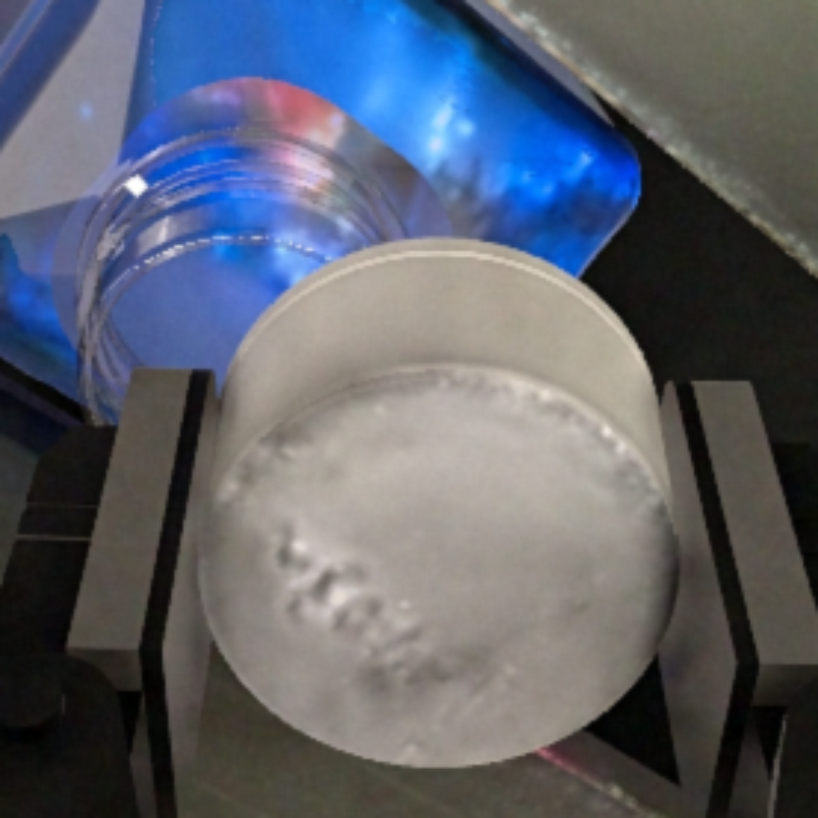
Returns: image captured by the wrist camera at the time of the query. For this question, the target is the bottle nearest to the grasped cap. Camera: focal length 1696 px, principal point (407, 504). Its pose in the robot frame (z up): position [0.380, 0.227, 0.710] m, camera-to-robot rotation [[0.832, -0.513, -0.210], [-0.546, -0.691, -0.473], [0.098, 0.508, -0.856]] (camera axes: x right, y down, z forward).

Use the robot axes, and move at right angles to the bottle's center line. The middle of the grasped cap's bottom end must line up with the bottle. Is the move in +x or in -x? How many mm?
-x, 15.6 mm

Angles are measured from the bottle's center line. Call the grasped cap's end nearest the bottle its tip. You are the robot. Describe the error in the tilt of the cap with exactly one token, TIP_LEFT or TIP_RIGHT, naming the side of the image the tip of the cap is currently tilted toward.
TIP_RIGHT

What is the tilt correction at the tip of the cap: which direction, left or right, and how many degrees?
Left, 6°

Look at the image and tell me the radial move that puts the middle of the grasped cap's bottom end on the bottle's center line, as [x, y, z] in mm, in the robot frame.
[-15.6, 7.7, 0.0]

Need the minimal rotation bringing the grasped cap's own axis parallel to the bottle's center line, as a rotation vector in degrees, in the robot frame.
[3, 6, 0]

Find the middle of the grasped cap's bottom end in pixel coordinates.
(437, 444)

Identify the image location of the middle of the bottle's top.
(246, 386)

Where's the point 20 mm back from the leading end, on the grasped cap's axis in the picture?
(437, 563)

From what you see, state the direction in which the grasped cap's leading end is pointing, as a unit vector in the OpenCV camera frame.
[0.01, -0.52, 0.86]

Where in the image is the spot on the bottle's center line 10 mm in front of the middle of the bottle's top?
(248, 433)

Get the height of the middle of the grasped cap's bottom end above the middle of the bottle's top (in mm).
17.7 mm

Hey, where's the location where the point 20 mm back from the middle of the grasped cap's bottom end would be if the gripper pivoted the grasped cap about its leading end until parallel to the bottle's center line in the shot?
(464, 561)

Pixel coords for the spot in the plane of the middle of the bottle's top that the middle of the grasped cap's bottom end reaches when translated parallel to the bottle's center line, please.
(417, 360)
